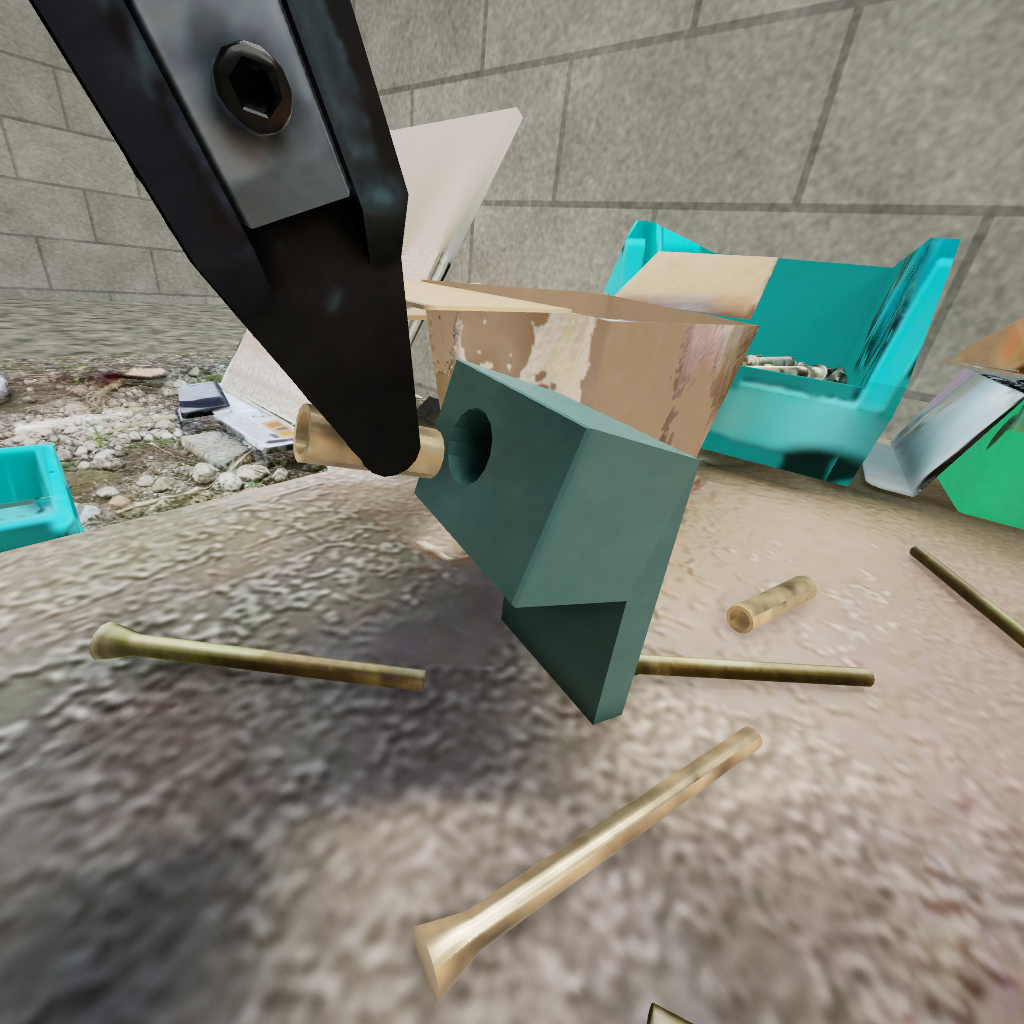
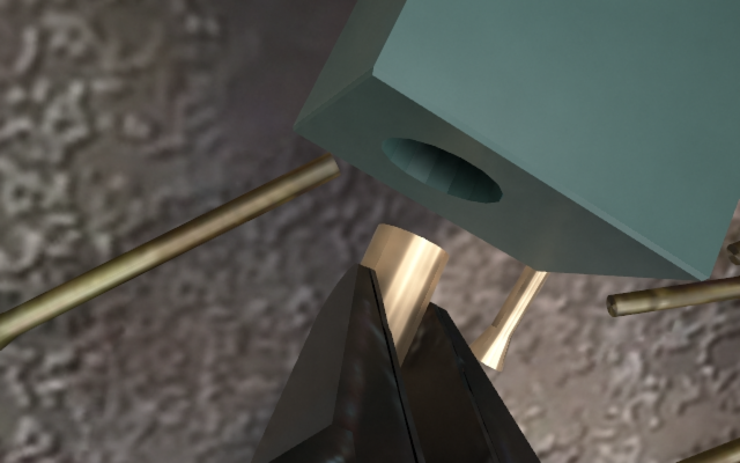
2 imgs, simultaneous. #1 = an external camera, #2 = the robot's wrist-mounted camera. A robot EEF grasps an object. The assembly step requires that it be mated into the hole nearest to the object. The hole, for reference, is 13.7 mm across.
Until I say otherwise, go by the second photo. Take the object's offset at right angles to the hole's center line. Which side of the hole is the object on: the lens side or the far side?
the far side

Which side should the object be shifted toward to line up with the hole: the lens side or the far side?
the lens side

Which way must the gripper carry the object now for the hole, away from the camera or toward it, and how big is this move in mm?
Toward the camera, 2 mm.
